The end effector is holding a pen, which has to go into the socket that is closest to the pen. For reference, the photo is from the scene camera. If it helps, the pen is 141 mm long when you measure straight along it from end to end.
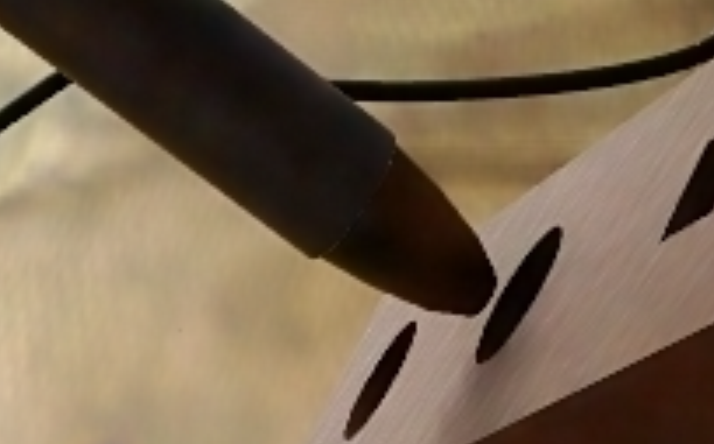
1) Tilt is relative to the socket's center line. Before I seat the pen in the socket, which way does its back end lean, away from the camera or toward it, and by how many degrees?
Toward the camera, by 12.9 degrees.
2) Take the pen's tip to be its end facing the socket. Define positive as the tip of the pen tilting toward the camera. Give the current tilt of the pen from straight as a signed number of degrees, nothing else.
-12.9
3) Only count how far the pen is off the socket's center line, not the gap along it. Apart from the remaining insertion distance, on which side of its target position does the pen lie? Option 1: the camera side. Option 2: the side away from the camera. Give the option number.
2
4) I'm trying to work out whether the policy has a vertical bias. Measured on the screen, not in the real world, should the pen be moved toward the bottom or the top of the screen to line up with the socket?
Top
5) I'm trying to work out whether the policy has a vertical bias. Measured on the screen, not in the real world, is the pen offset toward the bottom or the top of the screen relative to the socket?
Bottom
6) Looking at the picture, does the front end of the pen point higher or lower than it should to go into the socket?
lower
